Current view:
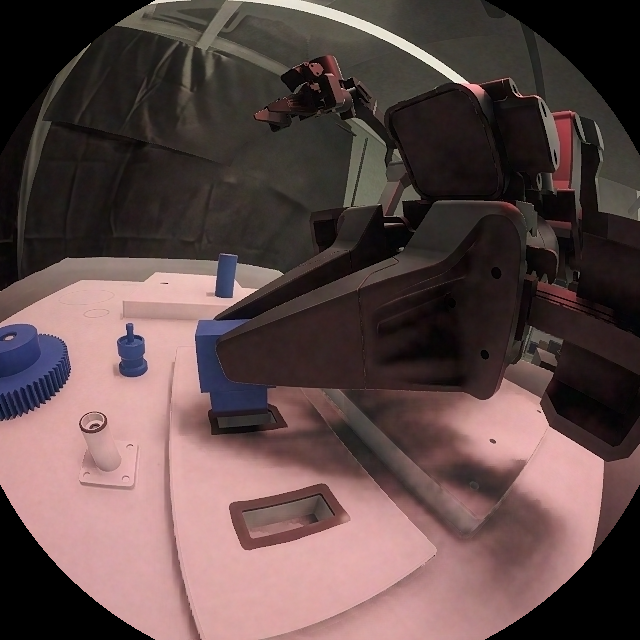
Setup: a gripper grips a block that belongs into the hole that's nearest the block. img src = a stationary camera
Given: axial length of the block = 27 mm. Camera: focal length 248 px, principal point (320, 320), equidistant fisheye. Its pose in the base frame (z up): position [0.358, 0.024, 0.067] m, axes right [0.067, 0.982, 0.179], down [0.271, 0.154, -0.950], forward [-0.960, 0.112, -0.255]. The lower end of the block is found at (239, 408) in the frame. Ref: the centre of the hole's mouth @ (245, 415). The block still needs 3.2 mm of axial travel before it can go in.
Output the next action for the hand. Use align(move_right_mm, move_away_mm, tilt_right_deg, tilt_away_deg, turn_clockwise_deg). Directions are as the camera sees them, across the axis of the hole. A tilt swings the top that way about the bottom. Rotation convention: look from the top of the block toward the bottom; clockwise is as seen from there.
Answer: align(2.0, 0.4, 5, 0, 0)

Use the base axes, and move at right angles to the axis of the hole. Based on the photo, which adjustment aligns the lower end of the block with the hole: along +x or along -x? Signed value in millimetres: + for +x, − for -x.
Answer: -1

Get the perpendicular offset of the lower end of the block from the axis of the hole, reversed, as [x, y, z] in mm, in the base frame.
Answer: [-0.7, 1.9, 0.0]

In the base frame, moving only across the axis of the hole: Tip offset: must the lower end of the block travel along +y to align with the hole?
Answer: Yes

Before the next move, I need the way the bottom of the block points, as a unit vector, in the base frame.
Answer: [-0.02, 0.09, -1.00]
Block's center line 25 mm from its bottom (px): (235, 332)
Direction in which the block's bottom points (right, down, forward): [-0.09, 0.95, 0.29]
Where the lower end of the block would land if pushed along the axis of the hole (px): (239, 415)
